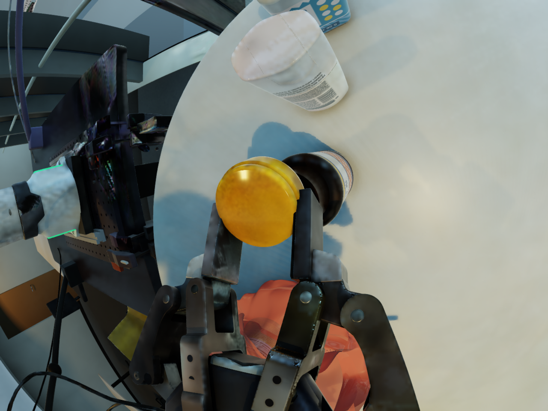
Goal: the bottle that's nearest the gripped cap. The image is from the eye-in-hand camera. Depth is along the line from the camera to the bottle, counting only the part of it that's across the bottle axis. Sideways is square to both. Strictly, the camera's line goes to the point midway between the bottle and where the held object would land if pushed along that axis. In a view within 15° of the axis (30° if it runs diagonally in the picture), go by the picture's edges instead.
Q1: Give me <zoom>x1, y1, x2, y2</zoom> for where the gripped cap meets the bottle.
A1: <zoom>180, 90, 350, 260</zoom>
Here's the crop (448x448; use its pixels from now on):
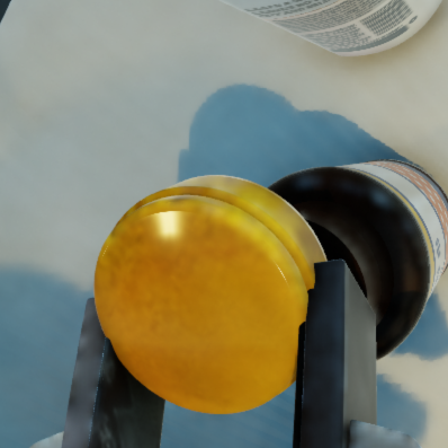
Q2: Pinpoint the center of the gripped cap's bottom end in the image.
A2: [225, 282]
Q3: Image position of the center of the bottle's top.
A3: [286, 298]
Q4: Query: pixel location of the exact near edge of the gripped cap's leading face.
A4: [313, 231]
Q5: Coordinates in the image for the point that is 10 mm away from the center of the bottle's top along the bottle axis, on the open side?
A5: [267, 311]
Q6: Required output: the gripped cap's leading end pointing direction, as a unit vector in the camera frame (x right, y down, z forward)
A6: [0.35, -0.40, 0.85]
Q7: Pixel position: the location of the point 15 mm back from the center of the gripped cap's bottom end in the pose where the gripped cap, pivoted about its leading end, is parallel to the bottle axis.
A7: [186, 300]
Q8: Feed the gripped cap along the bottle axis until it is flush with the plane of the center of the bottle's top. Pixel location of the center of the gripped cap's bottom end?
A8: [243, 273]
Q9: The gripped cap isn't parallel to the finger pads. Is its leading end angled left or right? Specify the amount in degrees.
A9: right, 2°
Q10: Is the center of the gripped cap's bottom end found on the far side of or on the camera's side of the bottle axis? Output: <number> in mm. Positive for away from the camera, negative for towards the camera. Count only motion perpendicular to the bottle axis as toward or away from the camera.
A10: 5.4
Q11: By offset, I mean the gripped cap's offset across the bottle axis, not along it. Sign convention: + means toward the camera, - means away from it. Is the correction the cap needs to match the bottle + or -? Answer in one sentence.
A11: The correction is +.
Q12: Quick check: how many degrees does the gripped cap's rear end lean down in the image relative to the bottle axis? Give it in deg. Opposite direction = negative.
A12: 10
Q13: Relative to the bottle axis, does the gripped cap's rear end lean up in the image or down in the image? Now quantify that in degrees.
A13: down, 10°
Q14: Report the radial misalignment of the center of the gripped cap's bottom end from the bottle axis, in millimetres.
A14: 9.9 mm
